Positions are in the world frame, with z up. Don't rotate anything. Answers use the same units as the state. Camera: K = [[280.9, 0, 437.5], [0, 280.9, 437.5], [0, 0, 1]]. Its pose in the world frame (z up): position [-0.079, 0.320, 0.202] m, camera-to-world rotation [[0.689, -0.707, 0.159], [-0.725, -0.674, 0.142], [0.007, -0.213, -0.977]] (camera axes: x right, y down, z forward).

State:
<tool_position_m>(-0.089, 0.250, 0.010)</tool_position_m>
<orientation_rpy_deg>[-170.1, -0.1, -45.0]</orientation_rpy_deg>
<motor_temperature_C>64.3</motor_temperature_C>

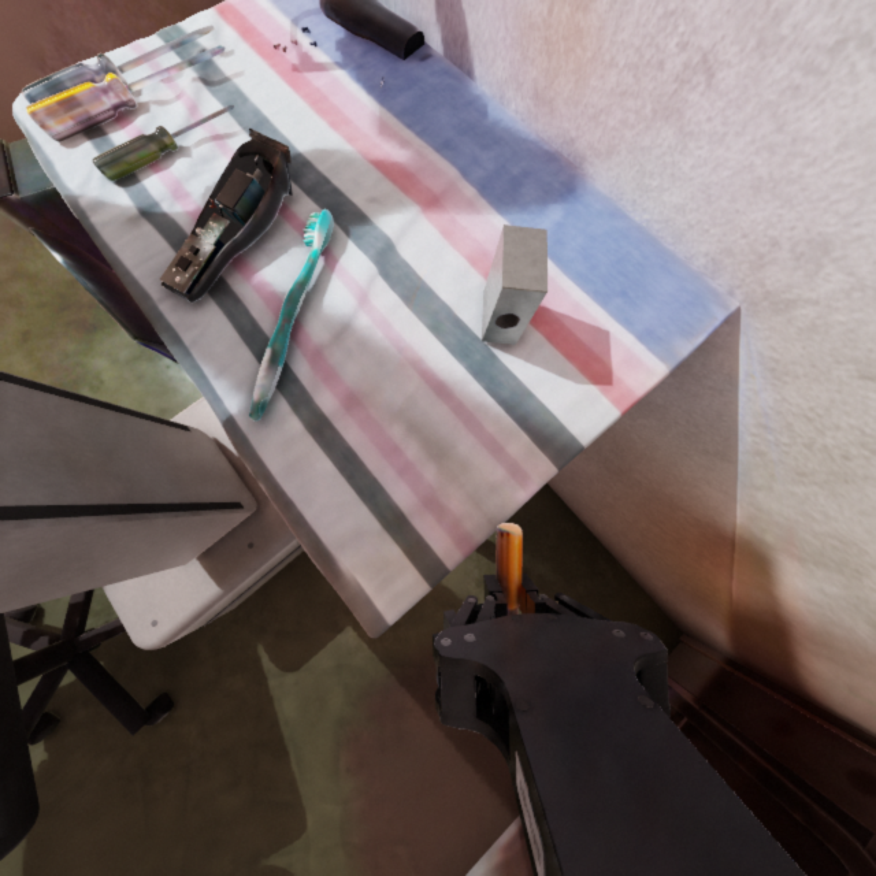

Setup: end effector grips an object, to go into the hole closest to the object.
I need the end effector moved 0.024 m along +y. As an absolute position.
(-0.089, 0.274, 0.010)
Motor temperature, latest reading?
64.3 C
